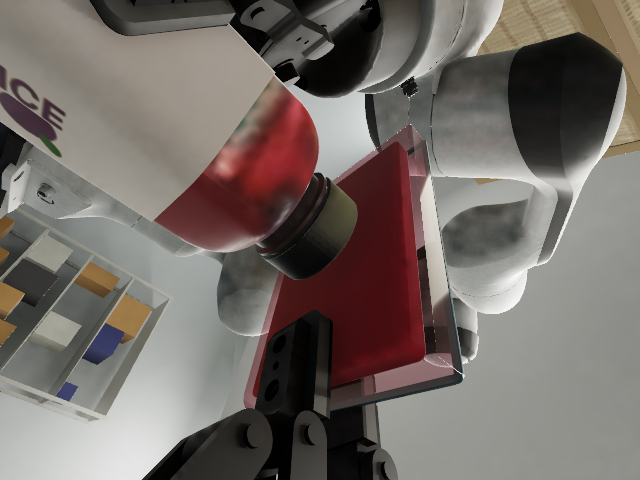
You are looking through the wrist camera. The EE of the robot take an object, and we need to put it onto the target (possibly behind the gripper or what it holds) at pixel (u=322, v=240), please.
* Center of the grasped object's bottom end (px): (335, 249)
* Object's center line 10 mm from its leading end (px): (350, 262)
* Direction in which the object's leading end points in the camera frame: [-0.70, -0.57, -0.43]
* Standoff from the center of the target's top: 7.0 mm
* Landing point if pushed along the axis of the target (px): (324, 240)
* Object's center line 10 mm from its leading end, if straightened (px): (350, 262)
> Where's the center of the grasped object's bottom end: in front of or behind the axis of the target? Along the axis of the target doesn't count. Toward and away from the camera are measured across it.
In front
